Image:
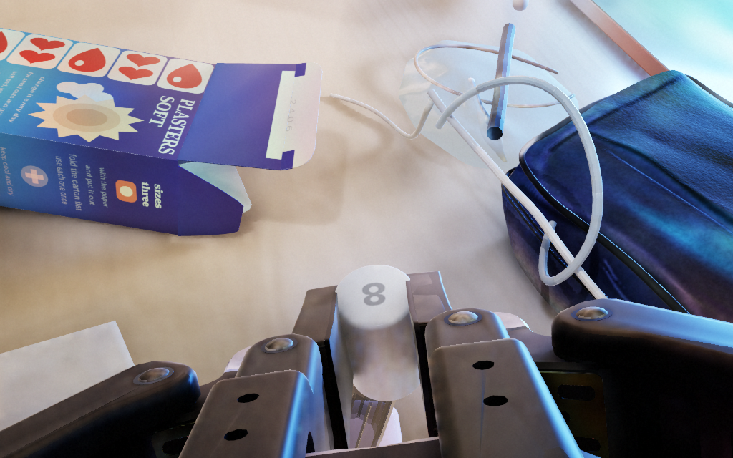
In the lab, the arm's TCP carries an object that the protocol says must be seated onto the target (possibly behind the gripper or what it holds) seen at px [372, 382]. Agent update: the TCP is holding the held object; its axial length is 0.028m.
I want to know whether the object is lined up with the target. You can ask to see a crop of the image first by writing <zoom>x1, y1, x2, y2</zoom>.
<zoom>320, 250, 500, 430</zoom>
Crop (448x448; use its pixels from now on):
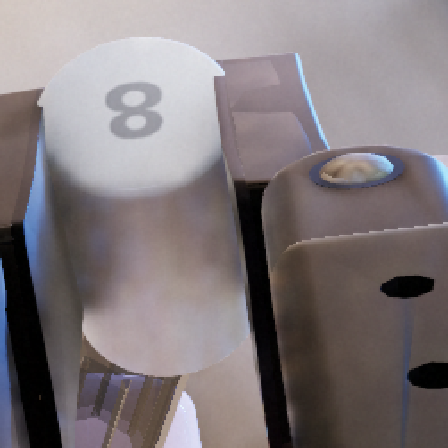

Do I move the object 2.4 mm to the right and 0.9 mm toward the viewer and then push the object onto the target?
Not yet. That move goes the wrong way. Tilt the object's back end 16° to the right and 7° away from the viewer, pivoting on its bottom. Move the object 2.4 mm to the left and 0.9 mm toward the viewer. Then slide it straight on.
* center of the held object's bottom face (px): (169, 294)
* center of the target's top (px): (130, 330)
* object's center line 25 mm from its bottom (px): (138, 129)
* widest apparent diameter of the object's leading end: 189 px
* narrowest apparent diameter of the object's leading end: 159 px
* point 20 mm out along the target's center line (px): (170, 201)
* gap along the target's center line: 6.1 mm
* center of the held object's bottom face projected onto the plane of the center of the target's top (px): (157, 331)
